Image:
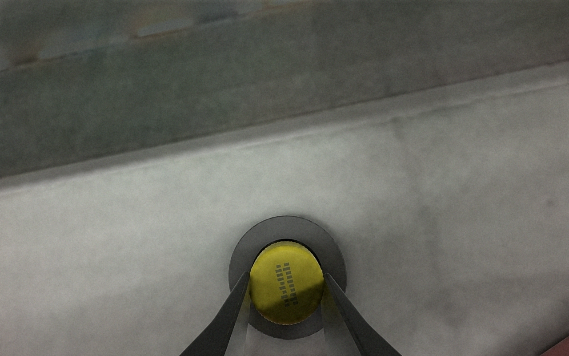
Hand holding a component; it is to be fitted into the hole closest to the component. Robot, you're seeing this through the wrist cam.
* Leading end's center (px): (286, 275)
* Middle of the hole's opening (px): (286, 275)
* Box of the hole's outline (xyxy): [251, 238, 322, 314]
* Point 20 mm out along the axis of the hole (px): (282, 285)
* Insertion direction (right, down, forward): [0.08, 0.15, 0.99]
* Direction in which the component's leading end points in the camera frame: [0.00, 0.14, 0.99]
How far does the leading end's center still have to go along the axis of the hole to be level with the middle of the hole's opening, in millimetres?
Hard to tell when looking along the axis: about 0 to 8 mm. A look from the side would help.
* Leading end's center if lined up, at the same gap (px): (286, 276)
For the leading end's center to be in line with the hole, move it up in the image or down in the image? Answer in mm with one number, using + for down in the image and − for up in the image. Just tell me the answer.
1
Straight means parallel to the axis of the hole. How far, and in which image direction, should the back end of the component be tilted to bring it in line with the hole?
5° to the left
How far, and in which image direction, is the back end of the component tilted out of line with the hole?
5° to the right
